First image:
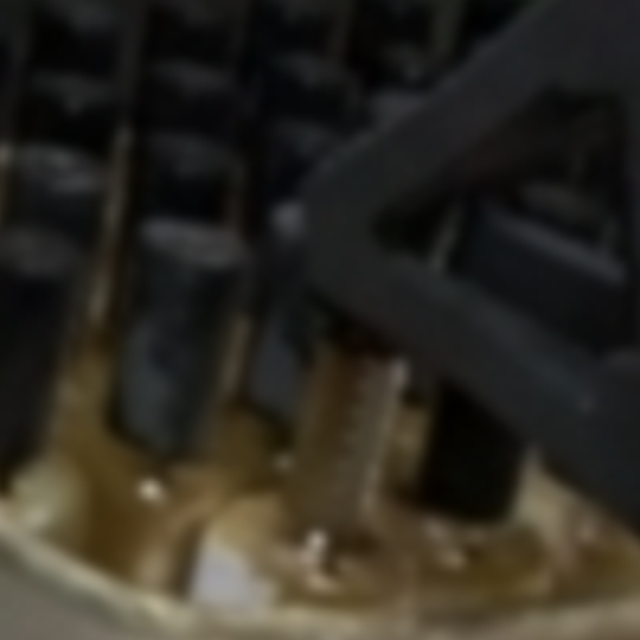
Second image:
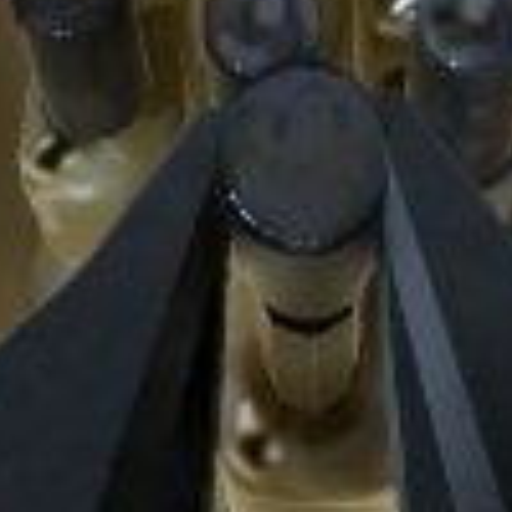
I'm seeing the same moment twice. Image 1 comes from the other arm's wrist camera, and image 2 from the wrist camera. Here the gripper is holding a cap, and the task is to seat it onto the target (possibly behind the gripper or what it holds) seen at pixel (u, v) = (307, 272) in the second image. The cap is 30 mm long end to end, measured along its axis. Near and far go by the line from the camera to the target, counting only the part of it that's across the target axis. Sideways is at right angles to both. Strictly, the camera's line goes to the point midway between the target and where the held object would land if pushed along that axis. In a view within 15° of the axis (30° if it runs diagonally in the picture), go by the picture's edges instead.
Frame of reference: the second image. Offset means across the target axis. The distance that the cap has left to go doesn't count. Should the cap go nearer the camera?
Yes
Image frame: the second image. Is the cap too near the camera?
No
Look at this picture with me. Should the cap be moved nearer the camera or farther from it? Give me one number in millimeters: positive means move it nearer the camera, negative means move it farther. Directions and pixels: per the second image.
+2.6 mm
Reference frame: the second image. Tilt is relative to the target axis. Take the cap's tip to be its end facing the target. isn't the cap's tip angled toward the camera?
no
